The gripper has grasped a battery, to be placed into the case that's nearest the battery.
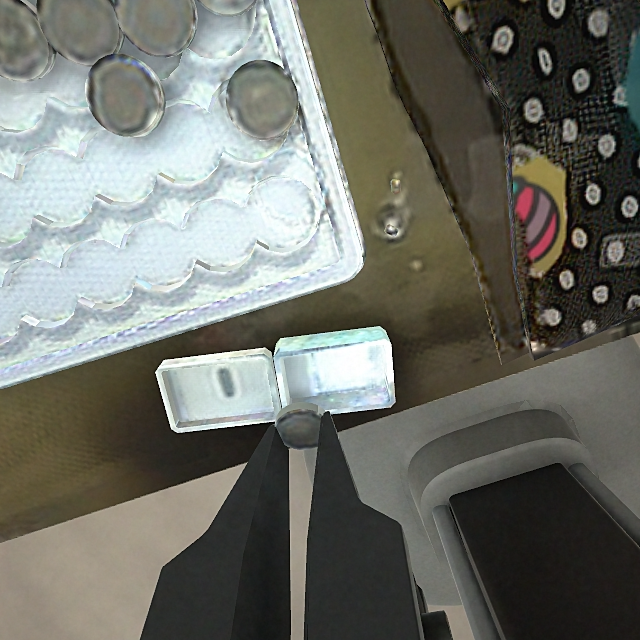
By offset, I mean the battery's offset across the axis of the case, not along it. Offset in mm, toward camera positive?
-2.2 mm
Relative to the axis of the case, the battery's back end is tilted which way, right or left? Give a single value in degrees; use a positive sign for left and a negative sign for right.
1
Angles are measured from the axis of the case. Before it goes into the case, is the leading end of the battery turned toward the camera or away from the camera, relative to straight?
toward
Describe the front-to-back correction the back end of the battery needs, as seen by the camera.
Leaning toward the camera
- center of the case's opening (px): [335, 380]
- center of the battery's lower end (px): [302, 420]
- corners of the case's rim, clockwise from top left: [278, 357], [385, 344], [390, 402], [288, 414]
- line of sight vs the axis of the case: 28°
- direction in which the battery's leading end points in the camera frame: [-0.01, -0.52, 0.85]
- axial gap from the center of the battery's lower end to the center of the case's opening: 13.1 mm
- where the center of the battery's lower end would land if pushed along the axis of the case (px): [303, 389]
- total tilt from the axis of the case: 12°
